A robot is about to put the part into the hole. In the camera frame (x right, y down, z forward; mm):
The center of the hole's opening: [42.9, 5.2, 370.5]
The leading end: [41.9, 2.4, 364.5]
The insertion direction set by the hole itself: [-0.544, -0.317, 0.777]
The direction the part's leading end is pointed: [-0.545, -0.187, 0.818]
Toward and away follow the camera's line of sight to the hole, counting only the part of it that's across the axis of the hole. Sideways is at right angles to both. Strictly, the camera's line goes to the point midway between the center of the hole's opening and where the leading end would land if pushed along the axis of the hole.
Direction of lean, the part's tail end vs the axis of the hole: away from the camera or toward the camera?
toward

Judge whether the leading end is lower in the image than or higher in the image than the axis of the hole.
higher

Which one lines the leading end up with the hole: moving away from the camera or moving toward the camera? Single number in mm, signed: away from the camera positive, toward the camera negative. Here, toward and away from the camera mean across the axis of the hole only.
5.4

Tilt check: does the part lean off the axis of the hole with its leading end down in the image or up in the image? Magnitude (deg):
7 degrees down
